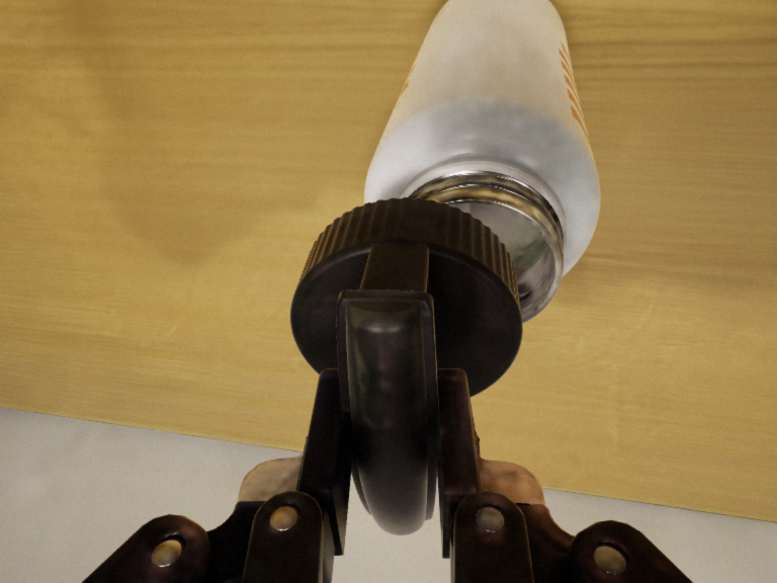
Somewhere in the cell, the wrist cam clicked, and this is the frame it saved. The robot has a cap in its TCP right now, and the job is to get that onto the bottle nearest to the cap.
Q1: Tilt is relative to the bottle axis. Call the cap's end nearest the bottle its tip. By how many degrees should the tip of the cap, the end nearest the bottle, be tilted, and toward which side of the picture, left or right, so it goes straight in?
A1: 5° to the right
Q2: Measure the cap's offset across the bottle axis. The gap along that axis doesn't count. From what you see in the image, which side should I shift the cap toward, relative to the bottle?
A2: The right
